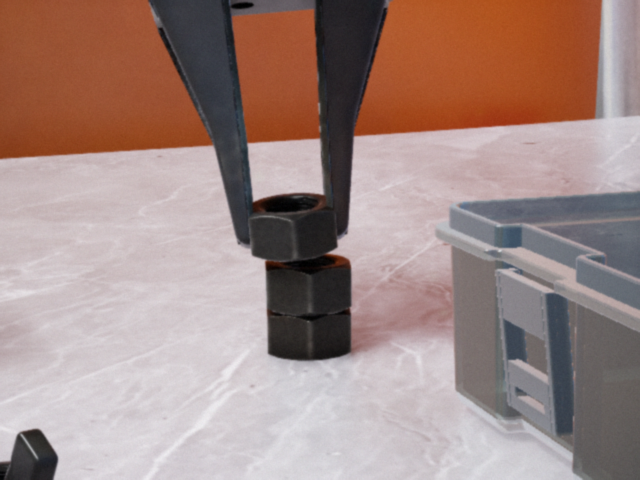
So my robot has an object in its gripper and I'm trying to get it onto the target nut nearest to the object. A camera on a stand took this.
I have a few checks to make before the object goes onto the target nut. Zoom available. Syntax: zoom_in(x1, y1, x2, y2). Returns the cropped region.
zoom_in(190, 130, 420, 360)
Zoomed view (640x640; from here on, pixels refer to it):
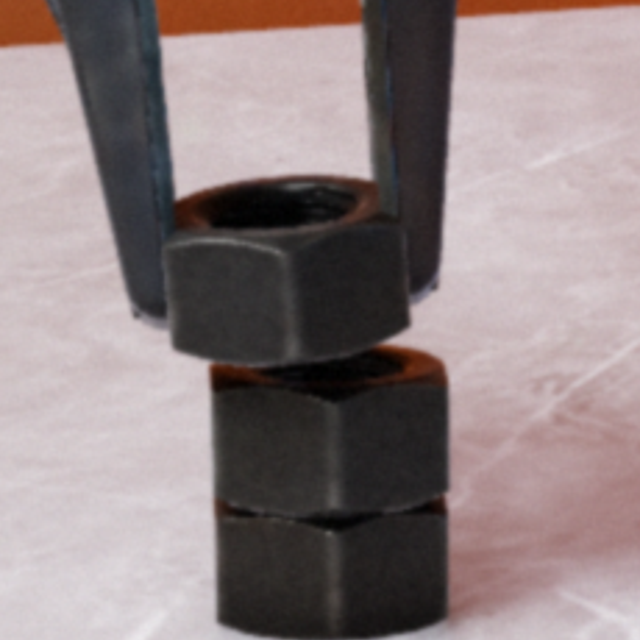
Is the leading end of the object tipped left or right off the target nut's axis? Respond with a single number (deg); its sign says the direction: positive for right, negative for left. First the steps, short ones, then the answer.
Leading end at (289, 331)
10 mm back along its center line: (280, 233)
If it were straight, that would be at (288, 231)
The difference has a component of 7.2 px left
At about 10.18 px/mm, that's 7.2 / 10.18 = 0.7 mm
Its rear end leans asin(0.7 / 10) = 4° that way, so its leading end points right
=> 4
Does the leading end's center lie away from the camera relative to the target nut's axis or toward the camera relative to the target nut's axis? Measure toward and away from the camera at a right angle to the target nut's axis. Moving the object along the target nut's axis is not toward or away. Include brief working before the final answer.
Leading end at (289, 331), target nut at (327, 363)
Gap along the axis ≈ 4.1 mm
Pushed straight on, it lands at (290, 372)
Its miss has a component of 7.8 px toward the camera
Scale that way ≈ 2.02 px/mm
Offset = 7.8 / 2.02 = 3.9 mm
=> Toward
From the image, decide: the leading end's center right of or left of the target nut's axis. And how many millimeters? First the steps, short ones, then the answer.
Leading end at (289, 331), target nut at (327, 363)
Gap along the axis ≈ 4.1 mm
Pushed straight on, it lands at (290, 372)
Its miss has a component of 37.4 px left
Scale that way ≈ 10.07 px/mm
Offset = 37.4 / 10.07 = 3.7 mm
=> 3.7 mm left
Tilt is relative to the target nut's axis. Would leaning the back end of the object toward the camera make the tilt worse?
Yes
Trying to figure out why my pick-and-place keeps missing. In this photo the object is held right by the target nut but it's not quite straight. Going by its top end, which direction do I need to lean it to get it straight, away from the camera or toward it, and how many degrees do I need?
Away from the camera, 6°
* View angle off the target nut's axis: 78°
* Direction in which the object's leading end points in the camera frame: [0.08, 0.96, 0.28]
